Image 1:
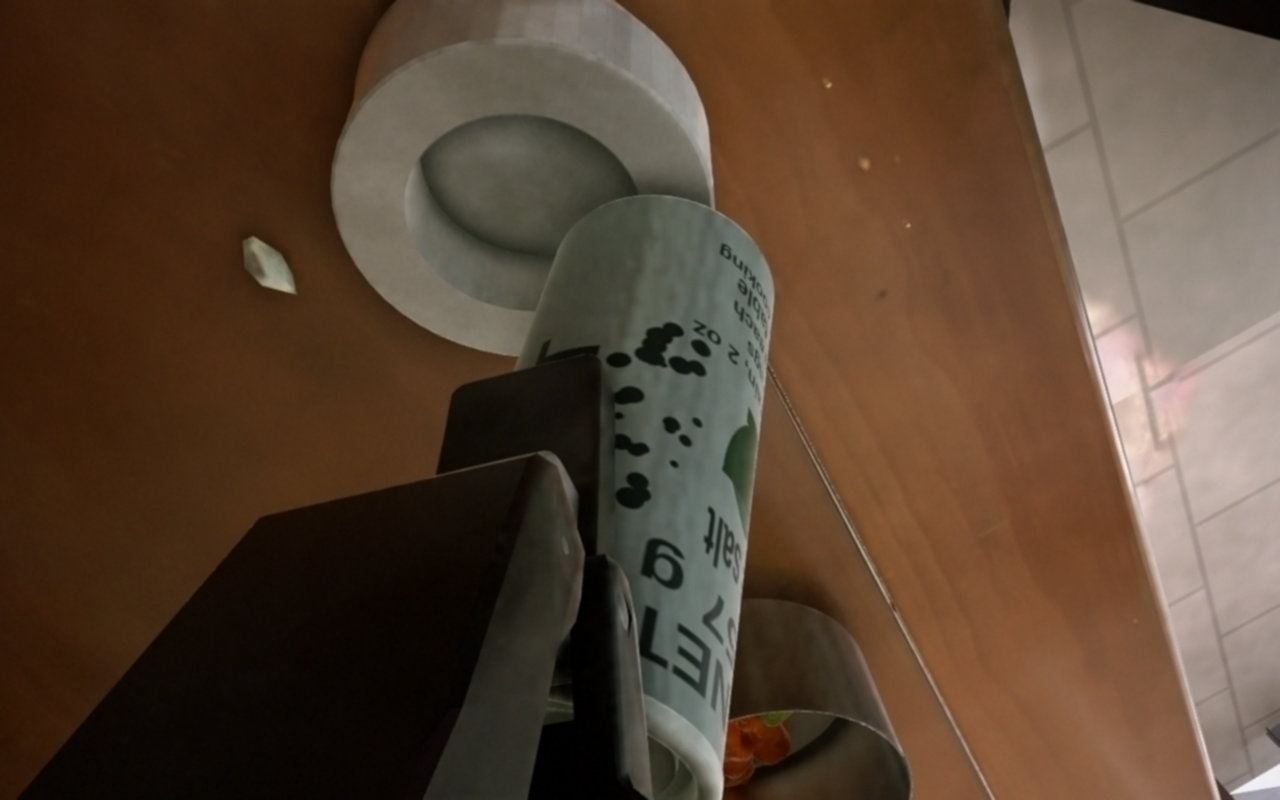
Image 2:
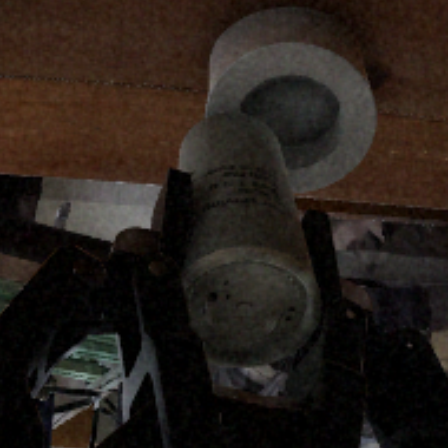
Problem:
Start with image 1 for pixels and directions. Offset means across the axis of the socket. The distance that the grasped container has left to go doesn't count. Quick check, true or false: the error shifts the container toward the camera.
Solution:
False
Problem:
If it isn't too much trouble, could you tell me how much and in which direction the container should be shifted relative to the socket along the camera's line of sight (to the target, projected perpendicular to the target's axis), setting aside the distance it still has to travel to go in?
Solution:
9.6 mm toward the camera
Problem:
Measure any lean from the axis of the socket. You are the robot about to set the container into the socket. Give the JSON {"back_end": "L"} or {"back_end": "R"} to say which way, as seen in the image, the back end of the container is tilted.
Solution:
{"back_end": "L"}
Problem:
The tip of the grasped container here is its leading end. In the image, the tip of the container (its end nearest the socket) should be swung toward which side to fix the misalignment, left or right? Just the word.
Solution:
left
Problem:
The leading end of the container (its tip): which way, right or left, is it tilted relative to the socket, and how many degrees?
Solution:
Right, 9°
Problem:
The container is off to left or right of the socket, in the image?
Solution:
Right
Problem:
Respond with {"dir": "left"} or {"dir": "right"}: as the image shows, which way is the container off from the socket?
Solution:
{"dir": "right"}
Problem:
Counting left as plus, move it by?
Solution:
25.9 mm
